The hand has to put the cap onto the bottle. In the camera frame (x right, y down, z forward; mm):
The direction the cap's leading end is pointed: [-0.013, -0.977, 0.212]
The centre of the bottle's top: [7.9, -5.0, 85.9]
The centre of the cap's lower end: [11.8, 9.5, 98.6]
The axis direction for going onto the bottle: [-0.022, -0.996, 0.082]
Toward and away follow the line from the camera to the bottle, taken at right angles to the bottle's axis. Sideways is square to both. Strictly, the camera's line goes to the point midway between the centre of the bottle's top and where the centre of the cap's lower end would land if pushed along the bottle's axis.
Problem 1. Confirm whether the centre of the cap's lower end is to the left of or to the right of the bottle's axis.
Right
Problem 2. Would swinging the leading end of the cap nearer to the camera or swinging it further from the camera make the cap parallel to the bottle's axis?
Nearer
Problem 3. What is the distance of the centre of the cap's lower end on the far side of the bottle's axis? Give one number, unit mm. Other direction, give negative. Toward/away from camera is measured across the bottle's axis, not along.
14.1
